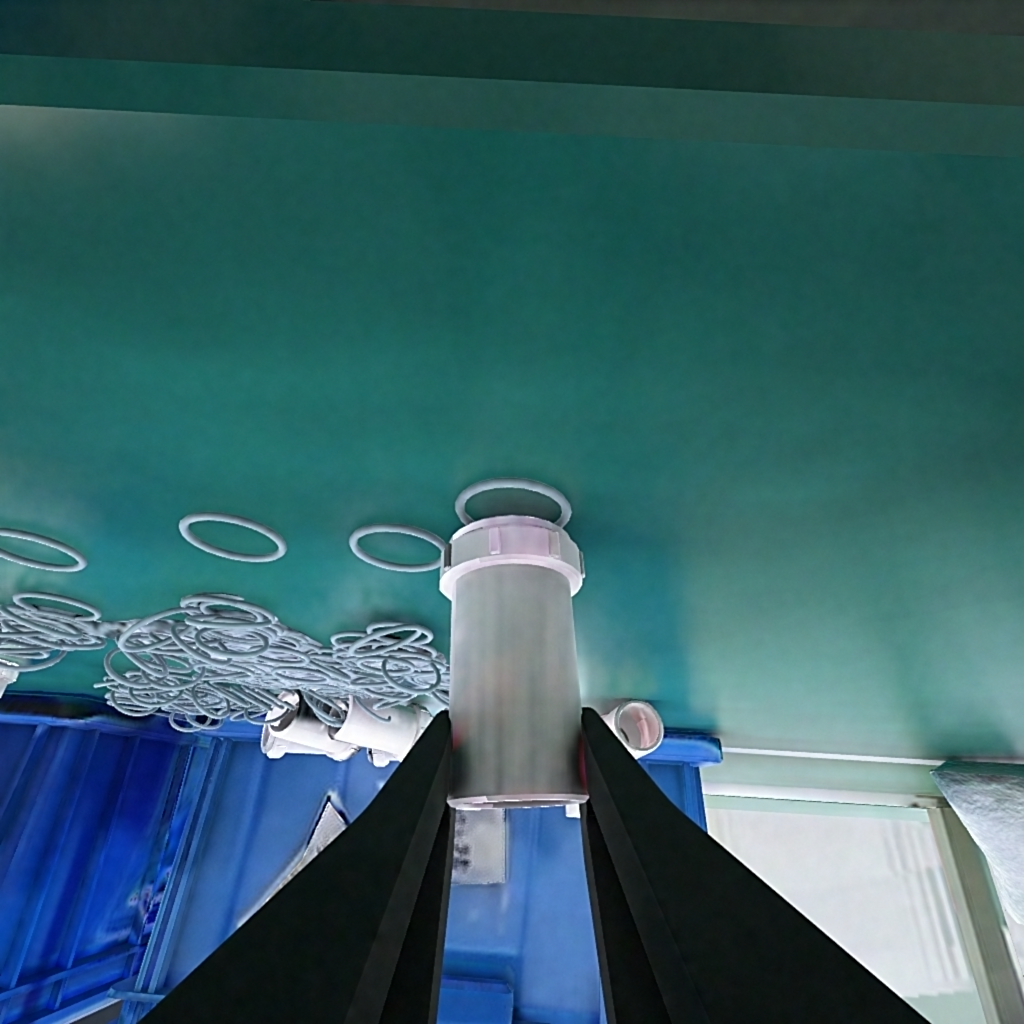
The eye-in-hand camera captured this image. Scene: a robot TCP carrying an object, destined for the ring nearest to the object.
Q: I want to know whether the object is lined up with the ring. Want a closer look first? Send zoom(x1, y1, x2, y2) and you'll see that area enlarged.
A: zoom(280, 310, 820, 850)
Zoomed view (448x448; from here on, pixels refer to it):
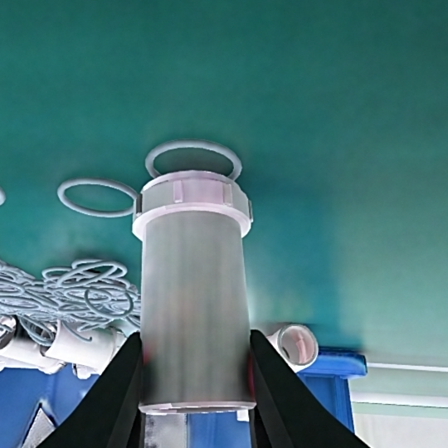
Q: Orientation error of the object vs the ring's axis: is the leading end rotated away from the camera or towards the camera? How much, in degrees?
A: 1° away
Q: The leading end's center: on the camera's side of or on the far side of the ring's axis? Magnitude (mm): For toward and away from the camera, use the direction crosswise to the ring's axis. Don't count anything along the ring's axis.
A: 8.3 mm to the far side
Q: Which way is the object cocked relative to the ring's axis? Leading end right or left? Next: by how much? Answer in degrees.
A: 5° left
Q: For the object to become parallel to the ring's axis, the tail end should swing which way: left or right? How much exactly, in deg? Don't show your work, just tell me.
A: 5° left
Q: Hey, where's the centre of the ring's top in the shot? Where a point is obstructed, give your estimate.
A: [193, 169]
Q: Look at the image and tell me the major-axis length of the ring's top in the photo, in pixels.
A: 97
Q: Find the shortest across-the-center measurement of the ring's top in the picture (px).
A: 48
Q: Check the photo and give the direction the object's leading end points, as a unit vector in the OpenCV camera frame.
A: [-0.03, -0.86, 0.51]
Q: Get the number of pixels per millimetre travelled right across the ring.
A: 4.0
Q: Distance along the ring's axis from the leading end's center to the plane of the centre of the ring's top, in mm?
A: 2.8 mm
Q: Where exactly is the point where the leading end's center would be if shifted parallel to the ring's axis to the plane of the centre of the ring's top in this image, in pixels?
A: [191, 185]
